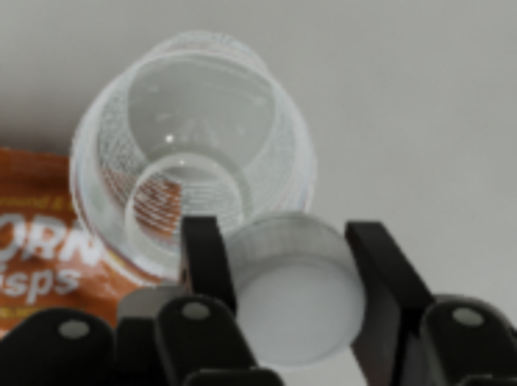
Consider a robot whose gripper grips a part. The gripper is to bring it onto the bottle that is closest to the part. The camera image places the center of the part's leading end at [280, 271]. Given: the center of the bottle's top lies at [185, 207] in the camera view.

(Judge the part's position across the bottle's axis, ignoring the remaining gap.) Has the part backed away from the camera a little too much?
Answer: Yes

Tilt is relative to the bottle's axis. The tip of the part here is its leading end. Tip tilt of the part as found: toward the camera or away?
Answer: As found, the tip is tilted 17° toward the camera.

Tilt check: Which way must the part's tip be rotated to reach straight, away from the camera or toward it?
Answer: The tip must be rotated 17° away from the camera.

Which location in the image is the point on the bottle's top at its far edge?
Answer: [190, 271]

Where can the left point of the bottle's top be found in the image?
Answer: [119, 211]

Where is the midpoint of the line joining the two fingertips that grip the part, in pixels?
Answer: [275, 259]

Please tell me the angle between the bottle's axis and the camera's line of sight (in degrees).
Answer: 14

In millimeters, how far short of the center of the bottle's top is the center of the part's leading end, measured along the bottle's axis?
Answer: Hard to tell from nearly end-on: probably 17 to 37 mm. A side view would settle it.

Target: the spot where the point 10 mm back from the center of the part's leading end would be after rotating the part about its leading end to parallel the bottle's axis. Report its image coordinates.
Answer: [284, 288]

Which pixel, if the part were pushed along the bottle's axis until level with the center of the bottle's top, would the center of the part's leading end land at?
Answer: [273, 240]
